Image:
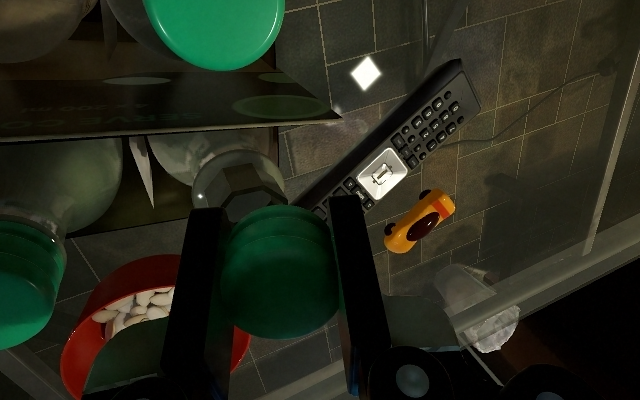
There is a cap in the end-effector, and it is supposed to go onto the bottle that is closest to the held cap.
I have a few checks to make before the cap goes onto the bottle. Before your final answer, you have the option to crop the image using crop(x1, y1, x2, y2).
crop(160, 130, 370, 340)
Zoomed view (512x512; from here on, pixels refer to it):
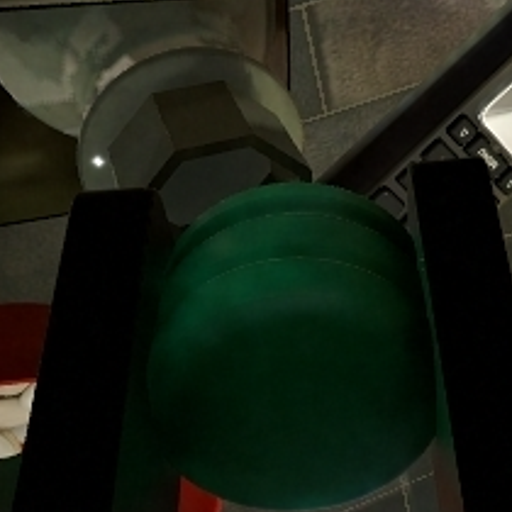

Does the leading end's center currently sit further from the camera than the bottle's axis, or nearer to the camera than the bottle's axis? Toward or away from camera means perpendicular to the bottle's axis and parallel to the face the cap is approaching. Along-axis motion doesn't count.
further

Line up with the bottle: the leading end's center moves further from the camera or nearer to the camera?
nearer

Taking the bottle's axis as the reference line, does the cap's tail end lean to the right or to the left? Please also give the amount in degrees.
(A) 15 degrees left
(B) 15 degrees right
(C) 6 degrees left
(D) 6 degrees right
A

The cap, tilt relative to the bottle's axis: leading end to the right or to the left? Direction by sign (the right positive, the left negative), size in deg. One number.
15

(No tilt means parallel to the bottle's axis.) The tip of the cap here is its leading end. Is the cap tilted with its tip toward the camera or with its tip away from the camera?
It's tilted 6° with its tip away from the camera.

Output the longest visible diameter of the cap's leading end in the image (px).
265 px

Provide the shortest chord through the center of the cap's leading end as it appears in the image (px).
210 px

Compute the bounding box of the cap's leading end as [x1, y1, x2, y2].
[162, 178, 426, 389]

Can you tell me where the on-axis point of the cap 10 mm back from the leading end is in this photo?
[298, 359]

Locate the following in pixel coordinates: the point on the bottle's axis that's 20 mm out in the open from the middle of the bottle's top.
[279, 342]

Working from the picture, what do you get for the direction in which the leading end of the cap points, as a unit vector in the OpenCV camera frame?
[-0.10, -0.50, 0.86]

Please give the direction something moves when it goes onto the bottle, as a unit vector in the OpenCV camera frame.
[-0.37, -0.49, 0.79]

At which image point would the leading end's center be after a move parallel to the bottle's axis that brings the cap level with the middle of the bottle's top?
[266, 231]
